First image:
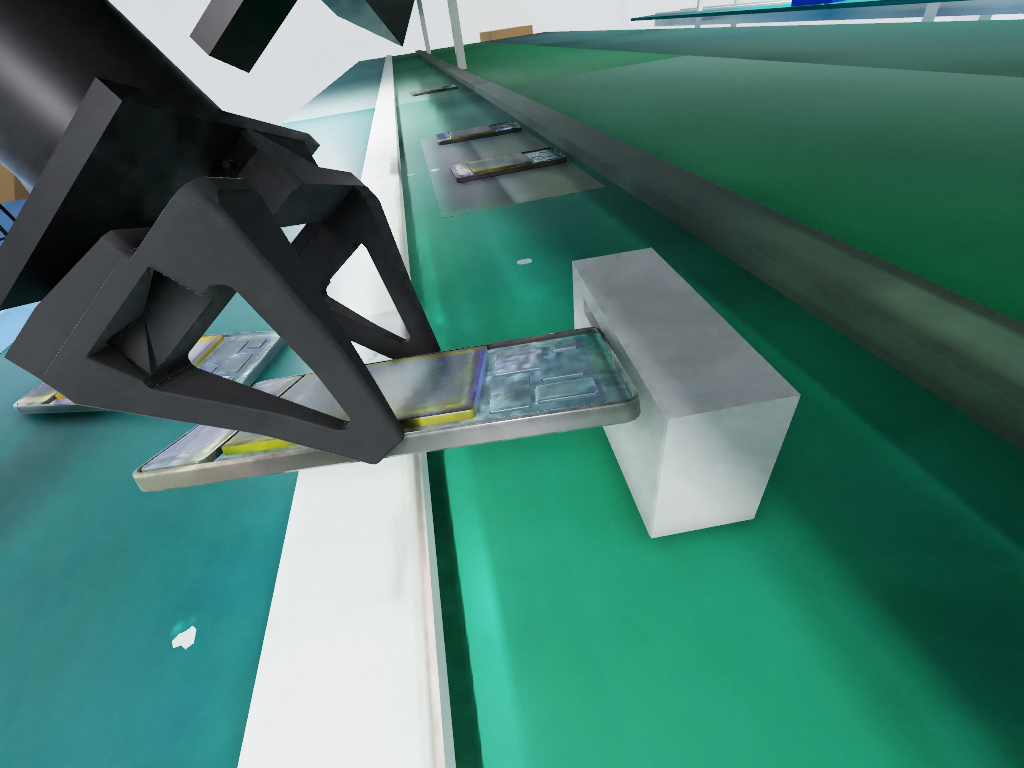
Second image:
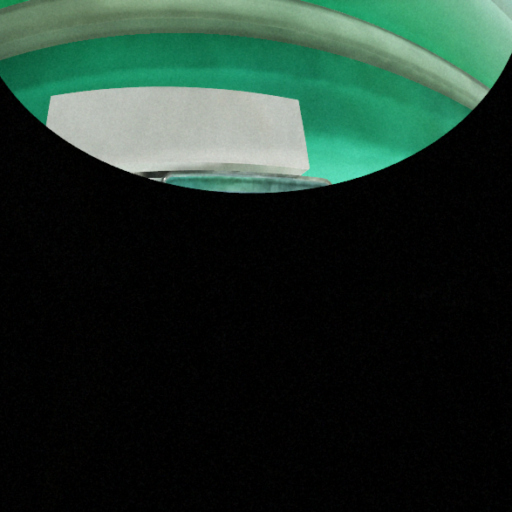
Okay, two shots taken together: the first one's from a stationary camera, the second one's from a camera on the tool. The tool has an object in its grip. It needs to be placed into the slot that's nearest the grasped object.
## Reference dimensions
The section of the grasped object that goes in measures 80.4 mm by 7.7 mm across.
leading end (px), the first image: (617, 363)
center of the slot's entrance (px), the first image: (606, 347)
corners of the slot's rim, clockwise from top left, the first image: (583, 297), (639, 397), (638, 414), (583, 311)
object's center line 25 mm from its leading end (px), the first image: (551, 373)
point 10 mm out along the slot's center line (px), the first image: (585, 351)
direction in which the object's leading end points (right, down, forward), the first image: [0.99, -0.15, -0.08]
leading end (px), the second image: (248, 174)
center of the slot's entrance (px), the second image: (179, 173)
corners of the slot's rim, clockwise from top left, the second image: (94, 175), (261, 172), (256, 178), (97, 182)
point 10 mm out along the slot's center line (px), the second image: (180, 192)
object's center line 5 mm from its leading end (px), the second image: (247, 183)
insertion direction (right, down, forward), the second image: [-0.08, -0.99, -0.11]
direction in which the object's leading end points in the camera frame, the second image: [0.04, -0.99, -0.13]
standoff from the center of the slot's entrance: 5.4 mm
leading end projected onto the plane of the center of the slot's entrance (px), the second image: (247, 163)
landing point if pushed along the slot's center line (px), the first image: (631, 361)
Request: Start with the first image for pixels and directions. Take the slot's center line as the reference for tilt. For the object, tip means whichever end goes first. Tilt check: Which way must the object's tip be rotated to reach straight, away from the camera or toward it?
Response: The tip must be rotated 6° away from the camera.
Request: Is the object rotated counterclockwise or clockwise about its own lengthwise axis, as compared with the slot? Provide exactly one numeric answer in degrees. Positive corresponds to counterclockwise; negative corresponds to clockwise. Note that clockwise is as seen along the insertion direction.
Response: +16
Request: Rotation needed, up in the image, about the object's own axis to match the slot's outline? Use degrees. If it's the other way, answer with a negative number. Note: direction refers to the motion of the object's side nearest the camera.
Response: -16
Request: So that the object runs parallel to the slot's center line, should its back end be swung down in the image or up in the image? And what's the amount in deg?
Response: 1 deg down
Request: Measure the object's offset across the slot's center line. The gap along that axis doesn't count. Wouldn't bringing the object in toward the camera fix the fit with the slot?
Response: No
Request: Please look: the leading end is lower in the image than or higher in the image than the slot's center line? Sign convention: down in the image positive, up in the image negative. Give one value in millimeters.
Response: +7.3
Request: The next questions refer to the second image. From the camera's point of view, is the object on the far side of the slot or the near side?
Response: The near side
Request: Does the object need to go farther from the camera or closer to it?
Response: Farther from the camera, by 6.1 mm.
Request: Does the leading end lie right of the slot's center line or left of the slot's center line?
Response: right
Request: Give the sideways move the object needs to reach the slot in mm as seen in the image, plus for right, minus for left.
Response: -32.1 mm
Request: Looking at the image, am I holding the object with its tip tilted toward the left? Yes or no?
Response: No
